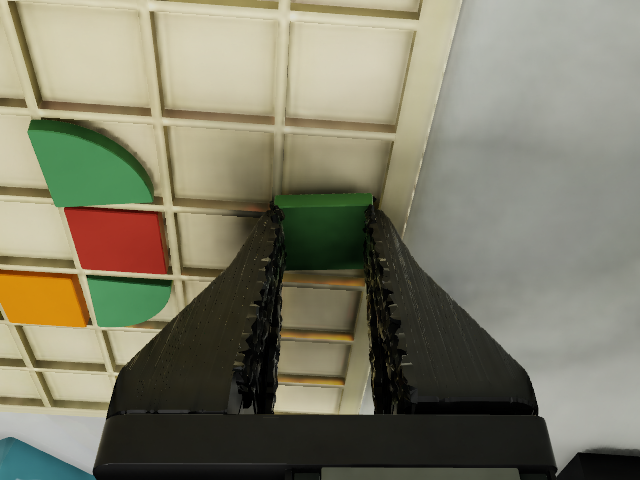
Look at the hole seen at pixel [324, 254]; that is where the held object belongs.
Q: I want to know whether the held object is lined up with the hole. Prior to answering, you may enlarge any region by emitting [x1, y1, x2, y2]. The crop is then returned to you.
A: [180, 60, 400, 280]
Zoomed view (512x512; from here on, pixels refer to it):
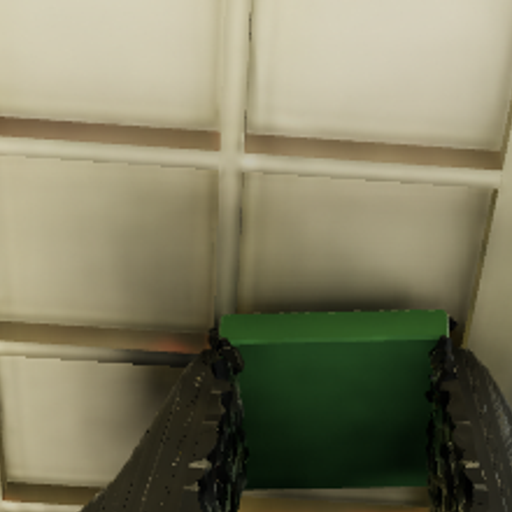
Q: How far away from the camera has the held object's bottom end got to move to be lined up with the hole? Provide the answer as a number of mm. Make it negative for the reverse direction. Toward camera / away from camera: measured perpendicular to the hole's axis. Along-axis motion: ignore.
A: 12.9
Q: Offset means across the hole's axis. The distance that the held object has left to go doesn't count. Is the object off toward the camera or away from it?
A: toward
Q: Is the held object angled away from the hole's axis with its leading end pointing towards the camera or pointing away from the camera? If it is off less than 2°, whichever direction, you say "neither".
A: neither
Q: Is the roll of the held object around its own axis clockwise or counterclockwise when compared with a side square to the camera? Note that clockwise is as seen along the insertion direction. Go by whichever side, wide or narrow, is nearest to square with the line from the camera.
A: counterclockwise
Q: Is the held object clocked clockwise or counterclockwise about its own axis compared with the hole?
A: counterclockwise
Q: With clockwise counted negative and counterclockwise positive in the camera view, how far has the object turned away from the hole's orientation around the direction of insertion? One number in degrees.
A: +6°
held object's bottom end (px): [336, 389]
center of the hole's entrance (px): [336, 453]
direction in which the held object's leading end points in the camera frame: [0.00, -0.73, 0.68]
